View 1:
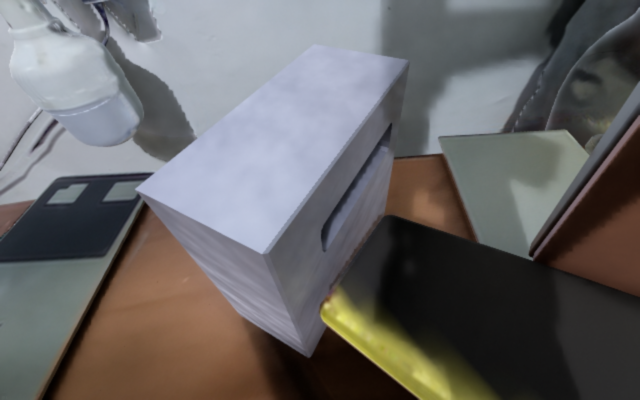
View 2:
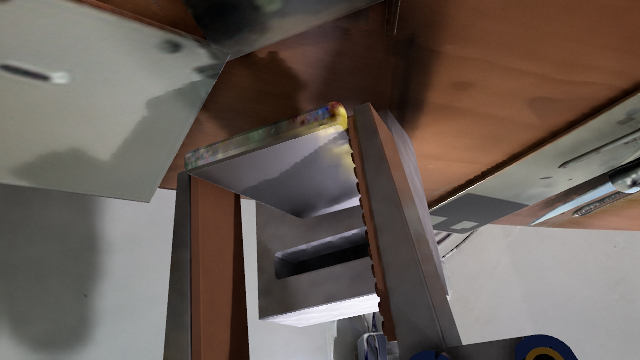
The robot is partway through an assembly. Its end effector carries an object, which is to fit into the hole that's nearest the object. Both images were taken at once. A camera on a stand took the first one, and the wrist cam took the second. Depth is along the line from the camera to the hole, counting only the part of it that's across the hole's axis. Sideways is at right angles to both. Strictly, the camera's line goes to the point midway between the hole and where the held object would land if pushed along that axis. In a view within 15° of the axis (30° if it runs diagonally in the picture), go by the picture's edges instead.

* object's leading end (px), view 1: (353, 260)
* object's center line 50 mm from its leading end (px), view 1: (562, 368)
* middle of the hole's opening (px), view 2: (320, 254)
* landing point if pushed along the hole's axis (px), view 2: (349, 206)
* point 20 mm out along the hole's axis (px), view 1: (432, 206)
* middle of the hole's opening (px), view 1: (361, 181)

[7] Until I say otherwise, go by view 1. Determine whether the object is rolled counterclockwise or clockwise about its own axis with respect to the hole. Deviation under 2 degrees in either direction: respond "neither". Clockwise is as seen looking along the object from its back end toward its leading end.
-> neither
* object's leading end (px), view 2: (344, 202)
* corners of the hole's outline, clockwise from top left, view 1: (393, 119), (388, 149), (323, 256), (320, 230)
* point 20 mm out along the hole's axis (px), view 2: (293, 241)

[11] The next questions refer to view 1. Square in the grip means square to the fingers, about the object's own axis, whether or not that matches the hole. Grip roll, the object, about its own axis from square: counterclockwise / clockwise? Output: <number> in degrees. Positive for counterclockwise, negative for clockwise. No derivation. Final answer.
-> 0

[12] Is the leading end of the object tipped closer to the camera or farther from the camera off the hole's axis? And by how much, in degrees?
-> farther, 9 degrees

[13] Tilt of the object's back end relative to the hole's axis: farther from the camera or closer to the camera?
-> closer

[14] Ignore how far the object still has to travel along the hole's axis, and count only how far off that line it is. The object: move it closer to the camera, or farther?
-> Closer

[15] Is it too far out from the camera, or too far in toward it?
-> Too far out from the camera, 5.1 mm.
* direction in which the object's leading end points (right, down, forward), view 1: [-0.80, -0.34, 0.50]
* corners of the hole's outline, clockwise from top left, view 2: (273, 253), (370, 224), (375, 254), (274, 281)
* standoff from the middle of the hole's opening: 5.2 mm
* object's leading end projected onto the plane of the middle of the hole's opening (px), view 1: (337, 253)

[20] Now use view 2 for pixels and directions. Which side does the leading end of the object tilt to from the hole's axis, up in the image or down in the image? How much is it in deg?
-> up, 1 degree

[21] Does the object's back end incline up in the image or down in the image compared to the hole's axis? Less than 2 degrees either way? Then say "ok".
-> ok
